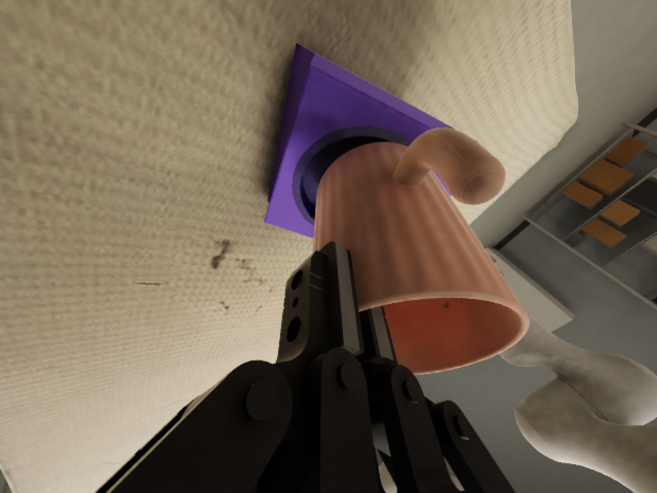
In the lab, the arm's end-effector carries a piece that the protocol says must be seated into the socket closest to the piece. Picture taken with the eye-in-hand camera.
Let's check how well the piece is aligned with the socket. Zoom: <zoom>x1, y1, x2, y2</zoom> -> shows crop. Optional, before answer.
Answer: <zoom>170, 40, 520, 390</zoom>
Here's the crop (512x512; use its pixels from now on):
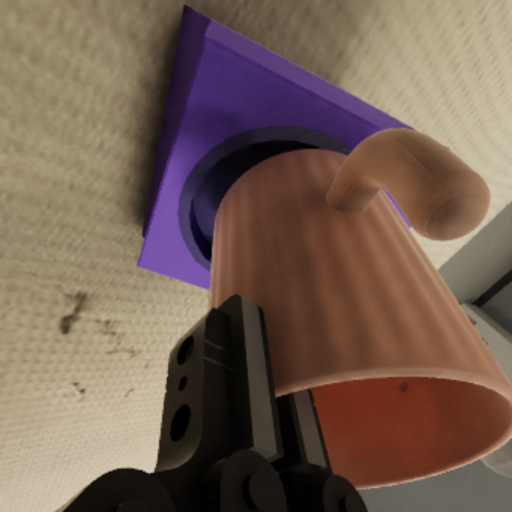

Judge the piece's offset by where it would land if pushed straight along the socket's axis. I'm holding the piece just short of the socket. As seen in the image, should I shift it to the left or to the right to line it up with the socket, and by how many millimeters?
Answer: To the left, 10.2 mm

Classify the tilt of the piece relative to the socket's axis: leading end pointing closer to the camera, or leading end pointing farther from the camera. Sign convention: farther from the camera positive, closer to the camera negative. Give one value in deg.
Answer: 1

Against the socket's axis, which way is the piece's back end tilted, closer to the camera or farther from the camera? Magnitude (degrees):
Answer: 1° closer

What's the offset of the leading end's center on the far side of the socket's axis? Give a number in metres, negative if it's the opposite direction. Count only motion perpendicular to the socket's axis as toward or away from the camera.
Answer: -0.0014

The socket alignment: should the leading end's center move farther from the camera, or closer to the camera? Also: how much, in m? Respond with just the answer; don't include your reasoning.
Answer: 0.0014 m farther

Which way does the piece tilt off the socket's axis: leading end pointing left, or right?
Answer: Left

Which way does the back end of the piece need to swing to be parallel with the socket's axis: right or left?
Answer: Left

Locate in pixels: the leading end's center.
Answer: [297, 229]

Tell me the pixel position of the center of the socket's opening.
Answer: [274, 226]

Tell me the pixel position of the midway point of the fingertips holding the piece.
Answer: [239, 348]

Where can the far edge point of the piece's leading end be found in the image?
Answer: [298, 286]

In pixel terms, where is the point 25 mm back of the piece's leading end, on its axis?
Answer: [305, 266]

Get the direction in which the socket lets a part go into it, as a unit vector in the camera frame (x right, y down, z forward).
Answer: [0.07, -0.76, 0.65]

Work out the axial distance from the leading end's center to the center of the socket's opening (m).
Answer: 0.0057

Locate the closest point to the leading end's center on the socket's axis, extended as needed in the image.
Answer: [274, 234]

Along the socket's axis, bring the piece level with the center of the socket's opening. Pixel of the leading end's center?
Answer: [296, 221]

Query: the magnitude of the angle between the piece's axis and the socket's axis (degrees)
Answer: 5
